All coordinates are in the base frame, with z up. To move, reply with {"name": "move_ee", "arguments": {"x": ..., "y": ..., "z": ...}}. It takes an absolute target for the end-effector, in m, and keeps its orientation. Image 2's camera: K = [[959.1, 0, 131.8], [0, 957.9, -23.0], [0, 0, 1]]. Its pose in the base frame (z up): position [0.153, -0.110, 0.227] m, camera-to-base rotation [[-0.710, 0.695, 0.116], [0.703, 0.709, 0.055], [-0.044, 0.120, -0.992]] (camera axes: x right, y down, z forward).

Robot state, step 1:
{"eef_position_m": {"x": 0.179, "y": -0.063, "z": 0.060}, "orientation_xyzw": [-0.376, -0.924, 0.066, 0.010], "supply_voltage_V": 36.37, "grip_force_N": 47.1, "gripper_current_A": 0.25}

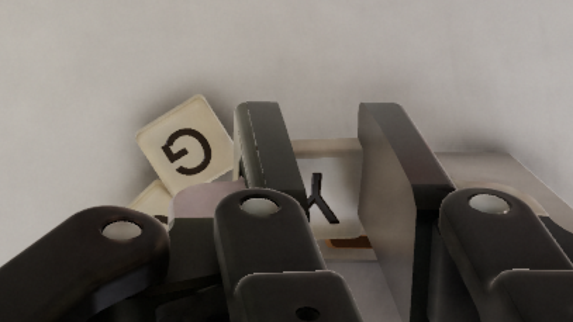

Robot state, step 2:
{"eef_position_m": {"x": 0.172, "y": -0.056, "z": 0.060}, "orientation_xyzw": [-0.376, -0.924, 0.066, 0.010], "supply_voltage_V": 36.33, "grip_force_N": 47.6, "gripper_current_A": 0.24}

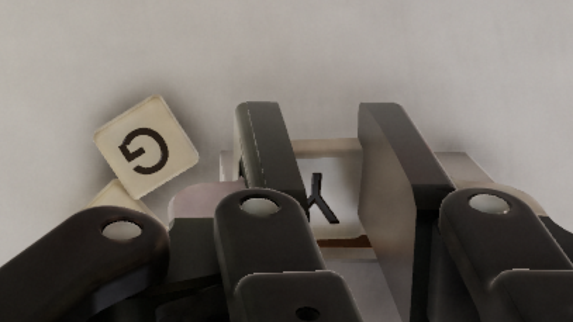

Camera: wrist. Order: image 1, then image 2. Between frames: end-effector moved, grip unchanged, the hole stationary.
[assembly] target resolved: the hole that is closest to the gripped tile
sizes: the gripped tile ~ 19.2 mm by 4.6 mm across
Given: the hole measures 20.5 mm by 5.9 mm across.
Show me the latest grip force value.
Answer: 47.6 N
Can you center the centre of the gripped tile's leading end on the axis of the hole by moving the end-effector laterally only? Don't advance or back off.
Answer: {"name": "move_ee", "arguments": {"x": 0.169, "y": -0.053, "z": 0.059}}
